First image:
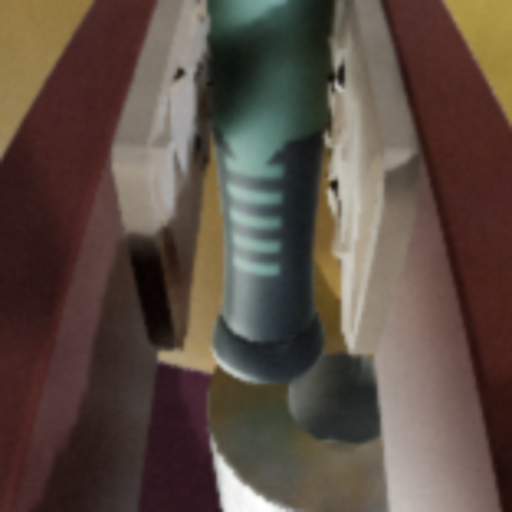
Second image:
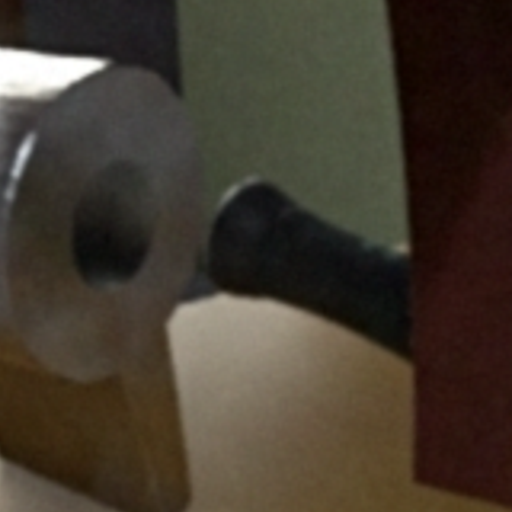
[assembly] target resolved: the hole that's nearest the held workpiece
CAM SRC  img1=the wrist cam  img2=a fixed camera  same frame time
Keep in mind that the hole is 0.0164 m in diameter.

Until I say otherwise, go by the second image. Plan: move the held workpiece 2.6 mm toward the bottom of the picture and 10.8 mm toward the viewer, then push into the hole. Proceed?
No. Tilt the held workpiece's tail end 8° toward the top of the picture and 3° toward the viewer, pivoting on its leading end. Then make that move, and slide it straight in.
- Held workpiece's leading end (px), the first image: [268, 353]
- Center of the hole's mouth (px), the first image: [345, 396]
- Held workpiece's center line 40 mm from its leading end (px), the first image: [270, 83]
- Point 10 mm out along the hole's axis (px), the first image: [351, 360]
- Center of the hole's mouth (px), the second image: [115, 226]
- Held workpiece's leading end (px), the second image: [228, 229]
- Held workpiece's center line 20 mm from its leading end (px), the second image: [364, 287]
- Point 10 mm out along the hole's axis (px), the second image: [180, 241]
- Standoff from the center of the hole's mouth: 9.4 mm
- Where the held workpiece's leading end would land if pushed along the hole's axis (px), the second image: [168, 216]
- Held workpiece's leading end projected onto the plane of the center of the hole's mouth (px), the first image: [268, 388]
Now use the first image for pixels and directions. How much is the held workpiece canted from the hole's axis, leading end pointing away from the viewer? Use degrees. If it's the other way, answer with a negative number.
-9
